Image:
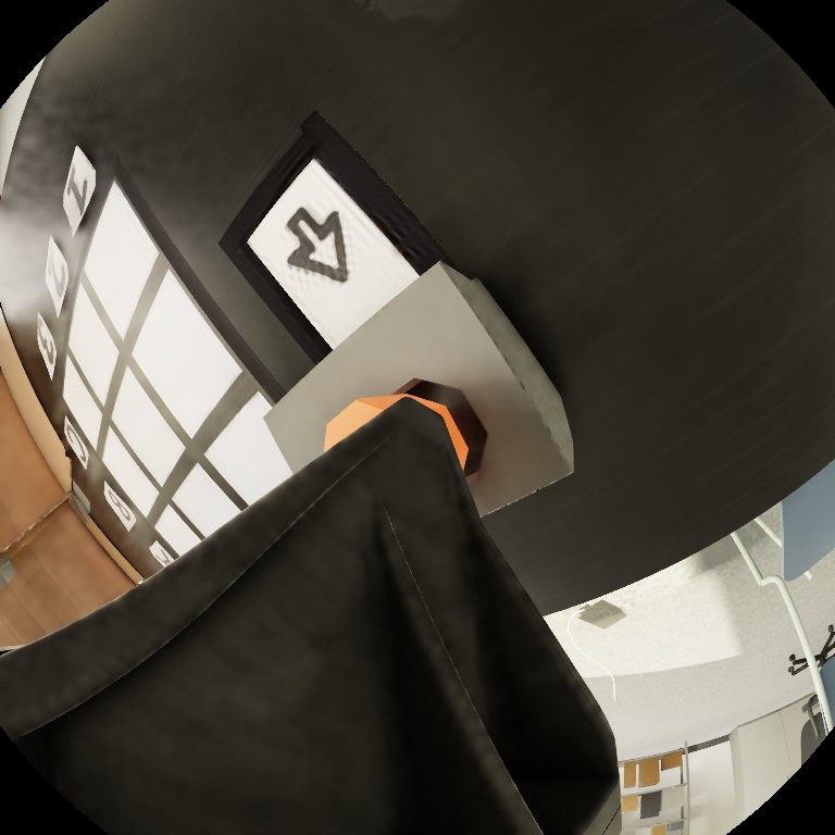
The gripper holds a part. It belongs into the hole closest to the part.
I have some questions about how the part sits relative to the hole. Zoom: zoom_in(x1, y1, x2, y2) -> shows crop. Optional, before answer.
zoom_in(290, 300, 570, 580)
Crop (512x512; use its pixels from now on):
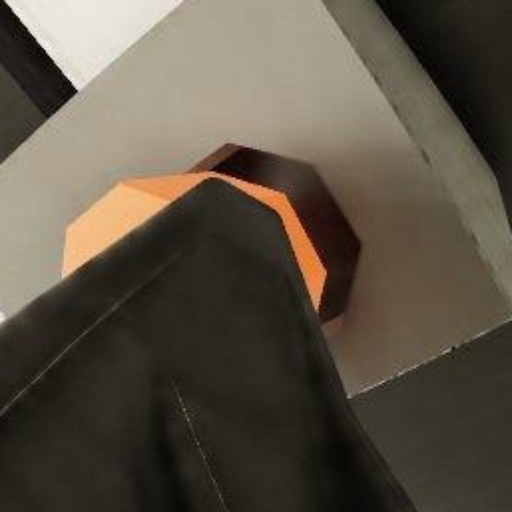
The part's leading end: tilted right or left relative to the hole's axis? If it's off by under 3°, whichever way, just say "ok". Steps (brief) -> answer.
Leading end at (230, 278)
10 mm back along its center line: (189, 292)
If it were straight, that would be at (199, 298)
The difference has a component of 11.1 px left
At about 6.71 px/mm, that's 11.1 / 6.71 = 1.7 mm
Its tail end leans asin(1.7 / 10) = 10° that way, so its leading end points right
=> Right
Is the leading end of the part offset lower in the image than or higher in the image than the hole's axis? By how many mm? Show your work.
Leading end at (230, 278), hole at (249, 257)
Gap along the axis ≈ 3.7 mm
Pushed straight in, it lands at (240, 271)
Its miss has a component of 16.0 px down in the image
Scale that way ≈ 6.38 px/mm
Offset = 16.0 / 6.38 = 2.5 mm
=> 2.5 mm lower
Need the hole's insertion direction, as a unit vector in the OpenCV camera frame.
[0.40, -0.18, 0.90]
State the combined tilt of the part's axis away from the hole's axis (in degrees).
10
